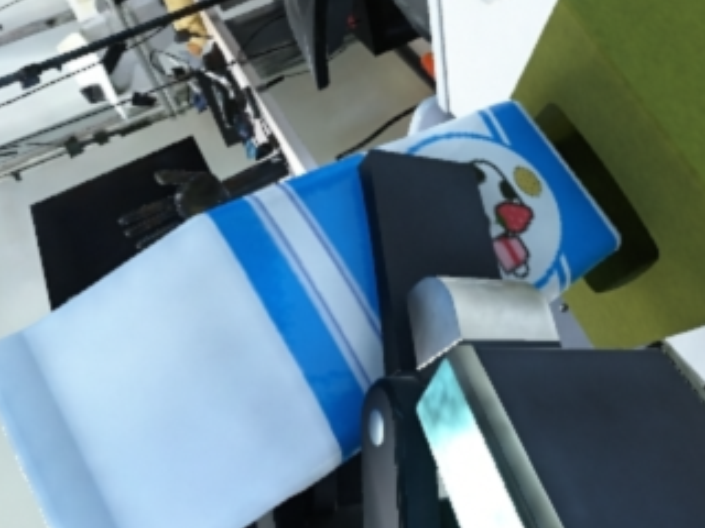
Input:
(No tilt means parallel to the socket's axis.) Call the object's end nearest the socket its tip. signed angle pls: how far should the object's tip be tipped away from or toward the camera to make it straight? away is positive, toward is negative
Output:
-25.4°
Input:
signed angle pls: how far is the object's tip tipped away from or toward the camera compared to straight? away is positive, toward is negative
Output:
+25.4°
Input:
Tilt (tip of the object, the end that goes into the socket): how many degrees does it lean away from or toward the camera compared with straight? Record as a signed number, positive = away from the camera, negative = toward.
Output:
25.4°
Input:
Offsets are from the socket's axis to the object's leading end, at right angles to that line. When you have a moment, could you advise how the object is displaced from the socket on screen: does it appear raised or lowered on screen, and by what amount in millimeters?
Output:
Raised, 5.6 mm
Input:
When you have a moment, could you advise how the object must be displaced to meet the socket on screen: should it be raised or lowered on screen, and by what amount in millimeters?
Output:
Lowered, 5.6 mm
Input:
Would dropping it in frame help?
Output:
Yes
